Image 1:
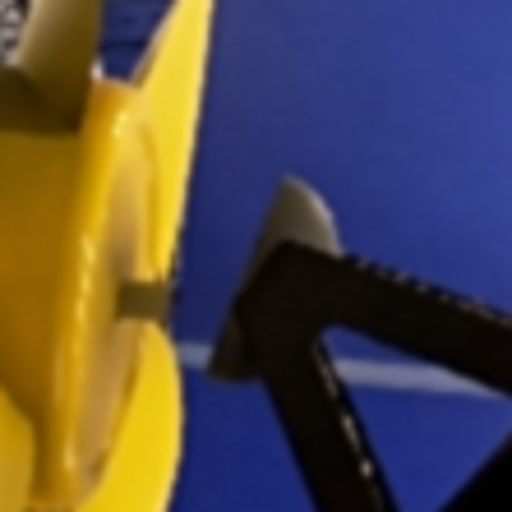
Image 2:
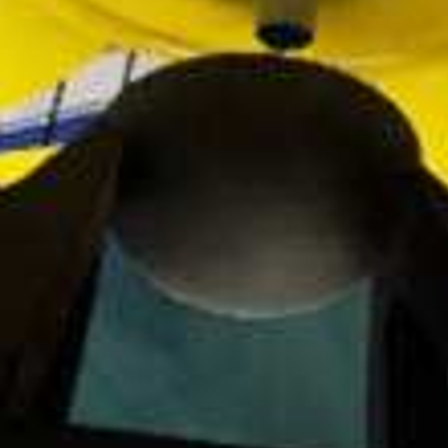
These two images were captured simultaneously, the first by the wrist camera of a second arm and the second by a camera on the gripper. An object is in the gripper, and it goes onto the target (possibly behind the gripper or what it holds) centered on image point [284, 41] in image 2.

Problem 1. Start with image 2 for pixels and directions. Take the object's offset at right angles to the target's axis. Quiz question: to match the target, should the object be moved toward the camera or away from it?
Toward it
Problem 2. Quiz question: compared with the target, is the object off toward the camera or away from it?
Away from it
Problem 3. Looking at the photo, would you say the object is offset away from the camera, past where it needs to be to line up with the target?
Yes
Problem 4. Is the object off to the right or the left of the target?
It's off to the left.
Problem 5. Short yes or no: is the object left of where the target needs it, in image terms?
Yes
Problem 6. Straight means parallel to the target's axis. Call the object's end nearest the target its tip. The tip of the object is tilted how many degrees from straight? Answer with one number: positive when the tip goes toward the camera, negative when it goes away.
-15.7°
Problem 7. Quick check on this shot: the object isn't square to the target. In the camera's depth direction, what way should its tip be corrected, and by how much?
Toward the camera, 15.7°
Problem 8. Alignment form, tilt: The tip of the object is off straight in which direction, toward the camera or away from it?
The tip is off straight by 15.7° away from the camera.
